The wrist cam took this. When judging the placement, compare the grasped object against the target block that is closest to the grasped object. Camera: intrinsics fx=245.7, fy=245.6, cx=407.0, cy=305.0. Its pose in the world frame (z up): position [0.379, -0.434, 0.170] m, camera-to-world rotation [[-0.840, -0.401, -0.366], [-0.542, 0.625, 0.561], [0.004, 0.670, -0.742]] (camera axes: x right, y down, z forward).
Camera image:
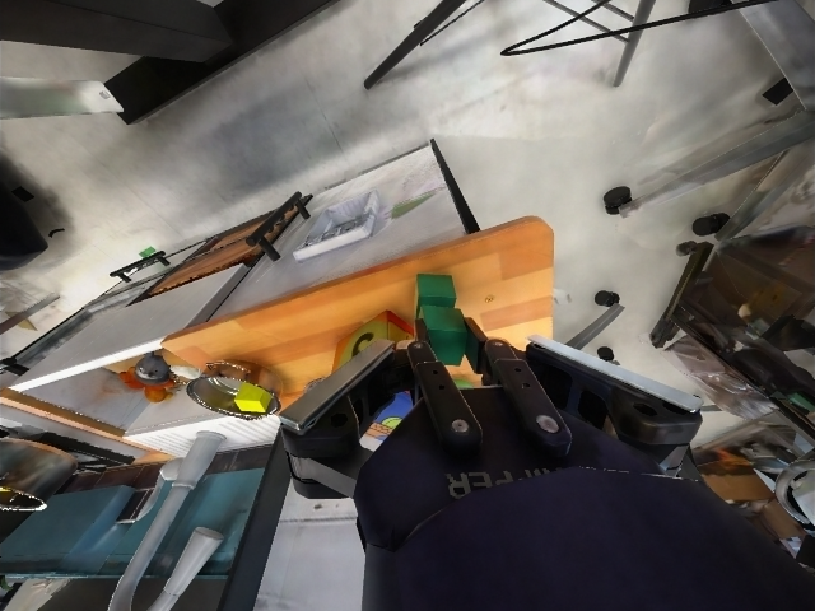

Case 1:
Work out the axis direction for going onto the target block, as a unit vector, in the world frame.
[0.00, 0.00, -1.00]

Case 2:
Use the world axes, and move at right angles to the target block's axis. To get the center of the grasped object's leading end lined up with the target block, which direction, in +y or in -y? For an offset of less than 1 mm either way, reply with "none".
none

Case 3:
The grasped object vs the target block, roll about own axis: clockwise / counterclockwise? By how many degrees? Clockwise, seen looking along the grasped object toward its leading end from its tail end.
Clockwise, 6°

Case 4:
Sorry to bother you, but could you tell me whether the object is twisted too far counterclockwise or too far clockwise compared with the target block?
Clockwise

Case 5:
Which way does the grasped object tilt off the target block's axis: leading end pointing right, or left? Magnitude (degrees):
Left, 6°

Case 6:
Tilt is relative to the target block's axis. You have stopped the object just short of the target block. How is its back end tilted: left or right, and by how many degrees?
Right, 6°

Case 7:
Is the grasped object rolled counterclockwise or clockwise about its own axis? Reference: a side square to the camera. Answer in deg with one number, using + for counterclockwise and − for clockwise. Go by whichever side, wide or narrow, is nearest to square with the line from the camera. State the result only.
-27

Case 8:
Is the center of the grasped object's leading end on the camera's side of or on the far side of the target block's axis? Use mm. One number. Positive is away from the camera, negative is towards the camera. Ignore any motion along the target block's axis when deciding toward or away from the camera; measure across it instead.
0

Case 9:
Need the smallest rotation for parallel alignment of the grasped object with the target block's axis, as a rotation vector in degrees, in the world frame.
[-11, -2, 0]

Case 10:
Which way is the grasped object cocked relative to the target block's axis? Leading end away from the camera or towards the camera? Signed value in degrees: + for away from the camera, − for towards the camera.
10

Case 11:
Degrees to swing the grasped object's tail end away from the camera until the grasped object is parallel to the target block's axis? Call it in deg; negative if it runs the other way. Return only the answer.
10

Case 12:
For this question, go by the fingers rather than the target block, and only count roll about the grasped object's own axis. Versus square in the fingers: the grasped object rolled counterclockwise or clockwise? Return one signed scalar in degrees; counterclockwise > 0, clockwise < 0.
-10

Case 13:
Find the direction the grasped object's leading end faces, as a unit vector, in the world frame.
[-0.04, 0.20, -0.98]

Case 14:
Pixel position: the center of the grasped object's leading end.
[436, 322]

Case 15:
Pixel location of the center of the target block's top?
[434, 310]

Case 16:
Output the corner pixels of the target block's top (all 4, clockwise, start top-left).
[418, 295], [457, 297], [449, 324], [414, 322]

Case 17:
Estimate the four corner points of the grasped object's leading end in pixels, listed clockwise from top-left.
[421, 304], [460, 308], [450, 339], [413, 336]

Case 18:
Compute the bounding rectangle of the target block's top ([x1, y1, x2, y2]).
[414, 295, 457, 324]

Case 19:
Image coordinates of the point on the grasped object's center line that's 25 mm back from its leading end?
[443, 344]

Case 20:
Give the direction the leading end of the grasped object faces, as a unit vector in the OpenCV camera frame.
[-0.08, -0.52, 0.85]

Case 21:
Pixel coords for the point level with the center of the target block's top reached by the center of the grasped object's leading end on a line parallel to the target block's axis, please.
[435, 310]

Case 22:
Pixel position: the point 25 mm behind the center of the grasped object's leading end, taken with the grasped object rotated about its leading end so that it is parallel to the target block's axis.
[439, 349]

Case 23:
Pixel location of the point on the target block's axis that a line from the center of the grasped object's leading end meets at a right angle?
[436, 322]

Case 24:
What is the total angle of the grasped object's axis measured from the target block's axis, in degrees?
12°
